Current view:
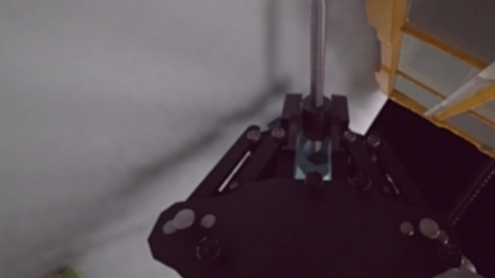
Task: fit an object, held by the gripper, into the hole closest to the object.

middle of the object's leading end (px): [315, 149]
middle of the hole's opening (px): [319, 150]
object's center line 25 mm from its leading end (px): [316, 118]
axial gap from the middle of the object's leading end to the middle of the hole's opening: 1.3 mm
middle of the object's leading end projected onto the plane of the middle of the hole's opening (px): [315, 150]

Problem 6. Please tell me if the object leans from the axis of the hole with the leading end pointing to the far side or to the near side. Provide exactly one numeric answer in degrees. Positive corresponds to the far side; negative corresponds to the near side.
-18

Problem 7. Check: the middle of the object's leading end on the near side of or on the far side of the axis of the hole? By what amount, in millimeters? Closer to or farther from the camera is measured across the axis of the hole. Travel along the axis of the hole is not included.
0.5 mm to the near side

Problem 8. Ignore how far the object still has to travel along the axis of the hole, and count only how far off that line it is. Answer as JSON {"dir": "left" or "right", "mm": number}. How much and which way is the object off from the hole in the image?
{"dir": "left", "mm": 2.3}

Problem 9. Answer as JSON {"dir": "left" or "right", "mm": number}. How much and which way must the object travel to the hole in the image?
{"dir": "right", "mm": 2.3}
